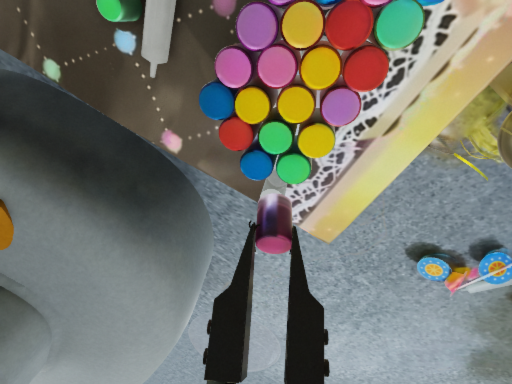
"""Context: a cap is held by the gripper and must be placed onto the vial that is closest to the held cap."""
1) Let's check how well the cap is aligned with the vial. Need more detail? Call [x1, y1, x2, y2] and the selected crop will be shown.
[220, 170, 320, 270]
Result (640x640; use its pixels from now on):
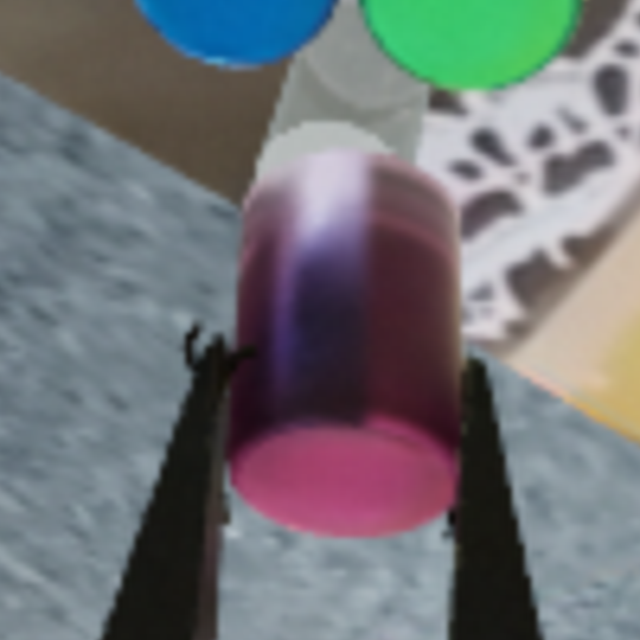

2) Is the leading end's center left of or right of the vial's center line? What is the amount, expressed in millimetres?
Right, 2 mm

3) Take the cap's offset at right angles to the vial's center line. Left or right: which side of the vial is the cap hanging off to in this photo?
right

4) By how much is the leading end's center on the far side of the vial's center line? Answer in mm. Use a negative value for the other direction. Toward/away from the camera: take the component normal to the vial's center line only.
-1

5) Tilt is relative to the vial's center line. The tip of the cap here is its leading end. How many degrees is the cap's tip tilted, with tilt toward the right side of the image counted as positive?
-9.7°

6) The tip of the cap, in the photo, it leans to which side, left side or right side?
left

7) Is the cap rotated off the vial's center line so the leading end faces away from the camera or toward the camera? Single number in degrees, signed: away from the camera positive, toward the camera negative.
-16.7

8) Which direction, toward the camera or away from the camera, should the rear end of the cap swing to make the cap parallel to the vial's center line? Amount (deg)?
Toward, 16.7°
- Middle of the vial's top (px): (331,188)
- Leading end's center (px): (350,220)
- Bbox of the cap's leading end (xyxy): [242, 149, 459, 285]
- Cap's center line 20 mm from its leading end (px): (345,441)
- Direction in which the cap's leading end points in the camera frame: [0.06, -0.75, 0.66]
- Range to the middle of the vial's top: 15.0 cm
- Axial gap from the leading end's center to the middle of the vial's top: 5 mm
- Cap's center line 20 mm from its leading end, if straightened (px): (312,377)
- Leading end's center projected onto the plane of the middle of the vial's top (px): (358,185)
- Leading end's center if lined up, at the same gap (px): (322,223)
